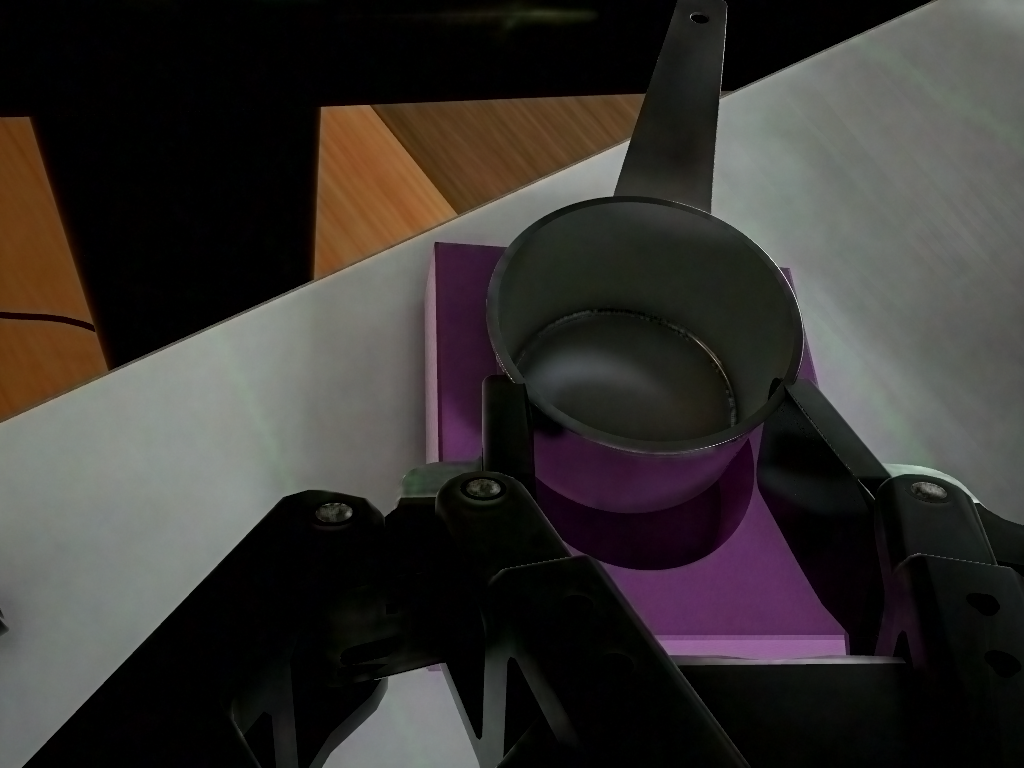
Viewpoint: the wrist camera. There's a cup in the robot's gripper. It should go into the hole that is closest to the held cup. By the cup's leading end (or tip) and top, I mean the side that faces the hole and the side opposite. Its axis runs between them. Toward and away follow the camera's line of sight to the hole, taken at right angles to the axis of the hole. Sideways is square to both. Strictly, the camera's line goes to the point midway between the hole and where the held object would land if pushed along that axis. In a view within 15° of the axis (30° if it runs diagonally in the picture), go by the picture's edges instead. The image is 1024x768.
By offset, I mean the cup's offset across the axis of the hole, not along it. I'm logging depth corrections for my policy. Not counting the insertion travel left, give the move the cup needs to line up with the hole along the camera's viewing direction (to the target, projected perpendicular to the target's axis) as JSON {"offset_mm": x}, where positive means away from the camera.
{"offset_mm": -1}
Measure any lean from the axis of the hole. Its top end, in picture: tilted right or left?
left
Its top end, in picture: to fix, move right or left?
right
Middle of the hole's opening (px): (632, 446)
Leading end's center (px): (619, 406)
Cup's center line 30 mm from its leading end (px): (645, 315)
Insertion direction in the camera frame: [-0.18, 0.50, 0.85]
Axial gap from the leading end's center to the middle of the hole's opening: 8 mm
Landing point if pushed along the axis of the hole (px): (608, 425)
